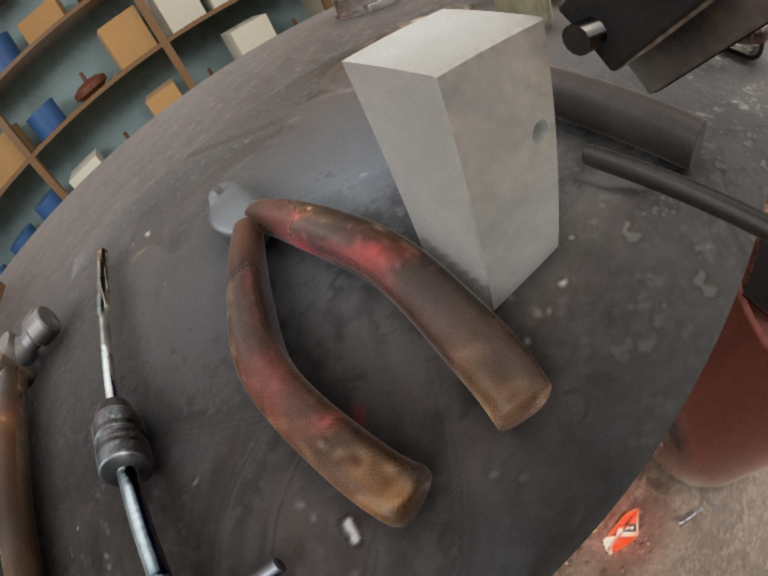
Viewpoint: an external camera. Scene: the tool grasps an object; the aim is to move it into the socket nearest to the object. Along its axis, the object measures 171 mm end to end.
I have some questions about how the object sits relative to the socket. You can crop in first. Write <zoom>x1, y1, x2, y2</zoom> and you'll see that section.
<zoom>510, 20, 760, 270</zoom>
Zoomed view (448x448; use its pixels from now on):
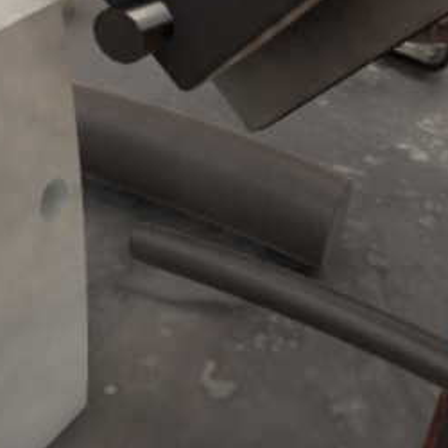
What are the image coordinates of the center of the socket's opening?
[54, 200]
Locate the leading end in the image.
[134, 239]
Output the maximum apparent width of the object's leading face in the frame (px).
40 px
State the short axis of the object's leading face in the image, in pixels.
17 px
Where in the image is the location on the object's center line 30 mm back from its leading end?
[368, 333]
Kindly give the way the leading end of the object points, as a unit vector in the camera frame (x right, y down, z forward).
[-0.57, -0.46, 0.68]
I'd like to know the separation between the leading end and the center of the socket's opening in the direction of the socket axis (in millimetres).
11.5 mm
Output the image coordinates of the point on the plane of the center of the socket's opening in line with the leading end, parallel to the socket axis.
[58, 208]
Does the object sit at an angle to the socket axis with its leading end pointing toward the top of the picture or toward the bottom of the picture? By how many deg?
down, 5 deg
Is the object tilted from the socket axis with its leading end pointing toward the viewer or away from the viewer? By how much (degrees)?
away, 1 deg
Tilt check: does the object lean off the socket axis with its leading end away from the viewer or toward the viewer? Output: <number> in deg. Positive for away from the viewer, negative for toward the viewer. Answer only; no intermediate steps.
1
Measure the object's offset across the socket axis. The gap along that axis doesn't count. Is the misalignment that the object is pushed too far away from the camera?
Yes
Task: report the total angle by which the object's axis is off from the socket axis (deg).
5 deg
